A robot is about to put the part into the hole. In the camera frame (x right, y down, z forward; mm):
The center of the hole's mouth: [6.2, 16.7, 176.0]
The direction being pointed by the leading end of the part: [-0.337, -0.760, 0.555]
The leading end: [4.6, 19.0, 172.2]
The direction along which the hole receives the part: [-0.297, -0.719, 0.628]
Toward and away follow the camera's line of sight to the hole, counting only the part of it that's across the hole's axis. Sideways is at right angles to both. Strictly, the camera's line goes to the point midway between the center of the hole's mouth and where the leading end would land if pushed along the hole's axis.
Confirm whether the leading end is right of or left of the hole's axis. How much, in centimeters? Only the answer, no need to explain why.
left, 0.2 cm
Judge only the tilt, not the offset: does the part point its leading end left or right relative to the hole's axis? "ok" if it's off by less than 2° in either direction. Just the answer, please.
ok
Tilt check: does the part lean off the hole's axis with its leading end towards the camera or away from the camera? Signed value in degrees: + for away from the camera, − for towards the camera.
-5
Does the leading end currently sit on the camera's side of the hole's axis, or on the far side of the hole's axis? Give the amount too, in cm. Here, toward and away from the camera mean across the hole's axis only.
camera's side, 0.2 cm
